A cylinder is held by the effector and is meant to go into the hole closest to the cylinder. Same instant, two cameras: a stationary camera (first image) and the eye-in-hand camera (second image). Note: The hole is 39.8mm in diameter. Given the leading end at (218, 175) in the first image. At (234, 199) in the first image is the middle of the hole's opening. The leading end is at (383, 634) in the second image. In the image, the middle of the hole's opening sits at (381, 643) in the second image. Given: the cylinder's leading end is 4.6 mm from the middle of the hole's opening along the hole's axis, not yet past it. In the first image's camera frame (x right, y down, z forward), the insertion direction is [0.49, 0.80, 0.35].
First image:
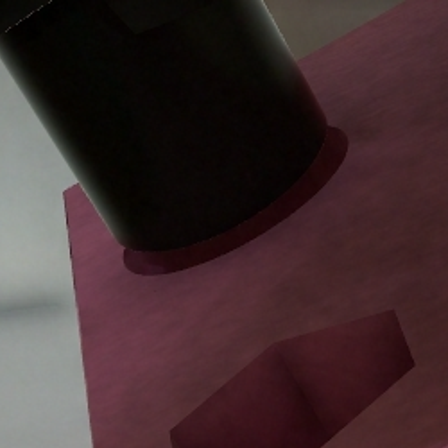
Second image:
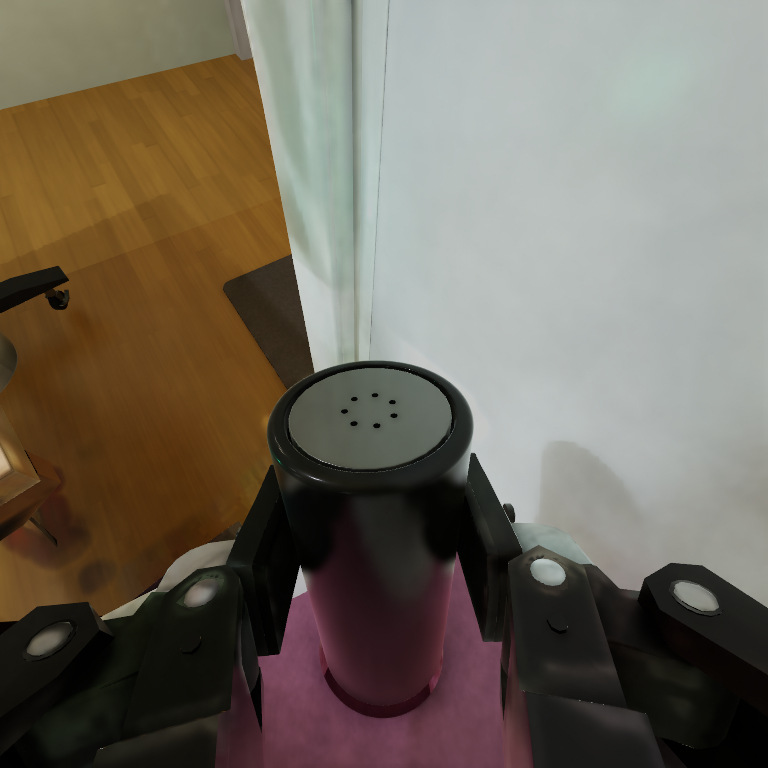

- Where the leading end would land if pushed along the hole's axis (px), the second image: (382, 641)
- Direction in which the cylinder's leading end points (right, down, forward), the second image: [0.03, 0.83, 0.56]
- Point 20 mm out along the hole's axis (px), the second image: (385, 606)
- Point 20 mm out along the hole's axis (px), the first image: (171, 92)
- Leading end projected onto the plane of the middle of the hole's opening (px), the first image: (232, 199)
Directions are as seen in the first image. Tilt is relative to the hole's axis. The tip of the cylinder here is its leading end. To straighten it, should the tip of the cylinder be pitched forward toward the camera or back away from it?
The tip should be pitched forward toward the camera.
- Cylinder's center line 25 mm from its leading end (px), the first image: (142, 46)
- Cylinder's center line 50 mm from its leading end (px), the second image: (377, 537)
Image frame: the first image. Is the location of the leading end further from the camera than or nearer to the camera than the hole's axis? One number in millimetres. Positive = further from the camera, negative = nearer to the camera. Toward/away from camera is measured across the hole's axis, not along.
1
